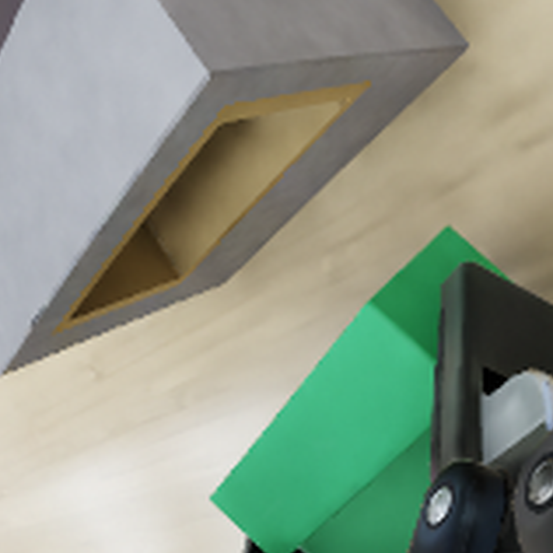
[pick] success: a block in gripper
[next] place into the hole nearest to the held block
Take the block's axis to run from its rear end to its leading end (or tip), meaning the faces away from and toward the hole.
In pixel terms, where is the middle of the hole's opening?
(196, 217)
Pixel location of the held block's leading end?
(319, 372)
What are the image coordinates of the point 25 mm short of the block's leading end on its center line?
(423, 466)
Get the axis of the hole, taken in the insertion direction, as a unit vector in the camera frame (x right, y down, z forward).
[-0.54, -0.83, 0.13]
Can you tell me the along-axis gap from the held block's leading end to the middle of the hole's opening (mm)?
37.0 mm
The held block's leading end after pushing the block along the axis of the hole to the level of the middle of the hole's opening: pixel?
(210, 203)
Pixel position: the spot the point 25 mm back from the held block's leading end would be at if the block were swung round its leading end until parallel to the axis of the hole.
(395, 489)
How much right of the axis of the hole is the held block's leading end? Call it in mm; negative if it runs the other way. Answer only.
3.5
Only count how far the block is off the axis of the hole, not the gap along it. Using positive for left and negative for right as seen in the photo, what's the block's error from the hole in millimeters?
-3.5 mm
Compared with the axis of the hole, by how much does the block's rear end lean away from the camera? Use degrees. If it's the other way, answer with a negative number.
-0.9
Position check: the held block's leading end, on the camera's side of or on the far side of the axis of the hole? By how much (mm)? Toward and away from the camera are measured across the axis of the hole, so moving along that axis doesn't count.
Unclear from this view: somewhere between 8.0 mm to the camera's side and 3.0 mm to the far side. I'd look again from closer, or from another side.
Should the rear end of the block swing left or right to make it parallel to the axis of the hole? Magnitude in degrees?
Left, 14.9°
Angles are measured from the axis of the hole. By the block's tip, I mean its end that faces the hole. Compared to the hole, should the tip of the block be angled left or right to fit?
Right.
